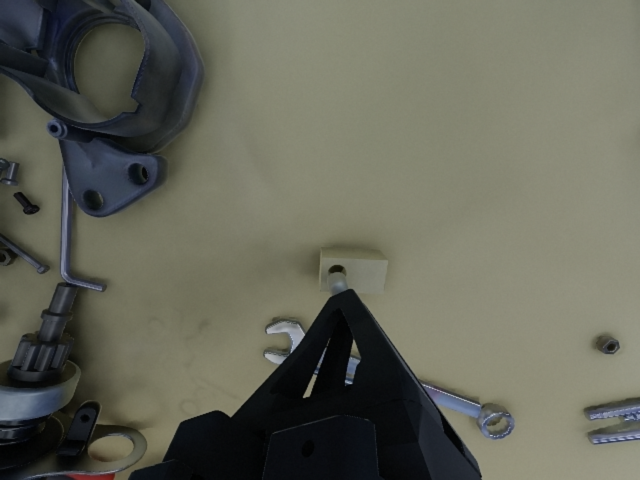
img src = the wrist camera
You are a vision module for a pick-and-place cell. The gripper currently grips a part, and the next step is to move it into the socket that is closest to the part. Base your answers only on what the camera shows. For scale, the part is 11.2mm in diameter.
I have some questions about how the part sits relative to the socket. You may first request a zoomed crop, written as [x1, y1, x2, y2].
[270, 230, 370, 330]
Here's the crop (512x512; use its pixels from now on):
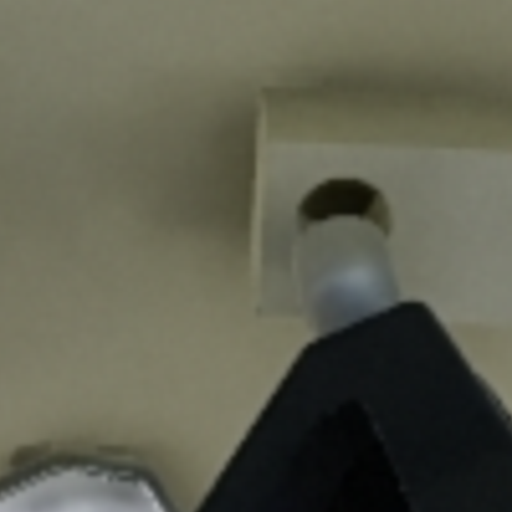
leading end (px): (340, 251)
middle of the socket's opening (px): (343, 223)
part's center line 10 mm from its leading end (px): (353, 313)
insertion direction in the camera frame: [-0.03, -0.25, 0.97]
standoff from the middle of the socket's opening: 9.1 mm
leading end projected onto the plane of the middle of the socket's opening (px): (334, 223)
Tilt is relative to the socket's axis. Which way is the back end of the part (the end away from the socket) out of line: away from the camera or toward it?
Away from the camera
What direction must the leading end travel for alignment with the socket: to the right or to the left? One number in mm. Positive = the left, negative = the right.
-1.1
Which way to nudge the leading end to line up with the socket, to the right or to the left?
right
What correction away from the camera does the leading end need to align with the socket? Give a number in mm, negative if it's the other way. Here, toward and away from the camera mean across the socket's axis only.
0.3
